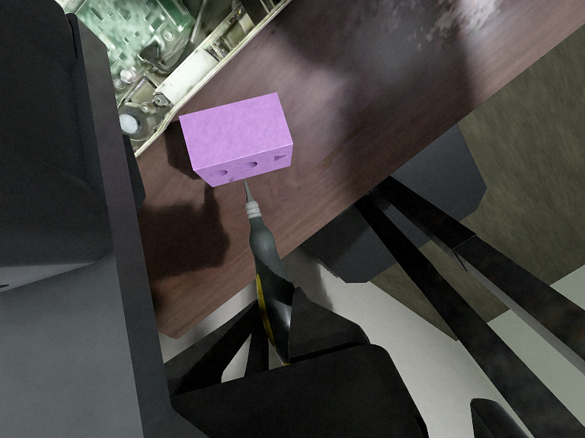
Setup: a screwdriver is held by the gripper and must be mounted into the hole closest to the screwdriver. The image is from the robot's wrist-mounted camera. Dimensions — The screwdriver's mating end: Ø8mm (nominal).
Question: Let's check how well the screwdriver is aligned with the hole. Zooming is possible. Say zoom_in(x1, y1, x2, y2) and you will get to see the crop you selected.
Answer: zoom_in(190, 160, 290, 260)
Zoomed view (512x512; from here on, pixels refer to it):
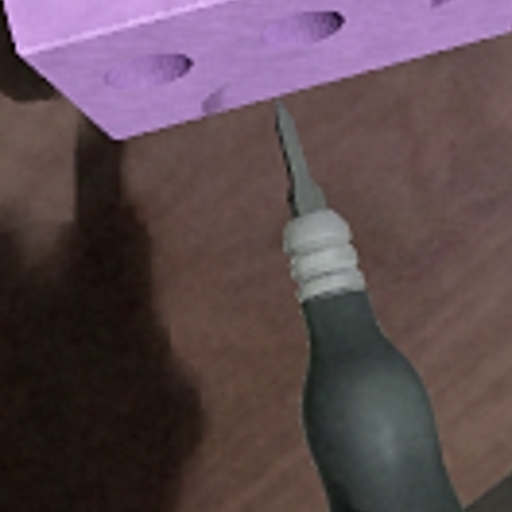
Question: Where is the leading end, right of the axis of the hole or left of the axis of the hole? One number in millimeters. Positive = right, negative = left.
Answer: -5.1
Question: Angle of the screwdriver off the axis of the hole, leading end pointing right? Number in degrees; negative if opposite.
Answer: 0
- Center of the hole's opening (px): (302, 30)
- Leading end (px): (277, 99)
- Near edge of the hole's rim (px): (298, 13)
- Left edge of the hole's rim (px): (259, 40)
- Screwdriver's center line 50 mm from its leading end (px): (394, 509)
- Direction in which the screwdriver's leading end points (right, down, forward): [-0.29, -0.95, 0.11]
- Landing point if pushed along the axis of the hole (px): (258, 32)
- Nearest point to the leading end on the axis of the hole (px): (321, 95)
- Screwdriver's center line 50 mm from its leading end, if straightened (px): (396, 508)
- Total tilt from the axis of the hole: 0°
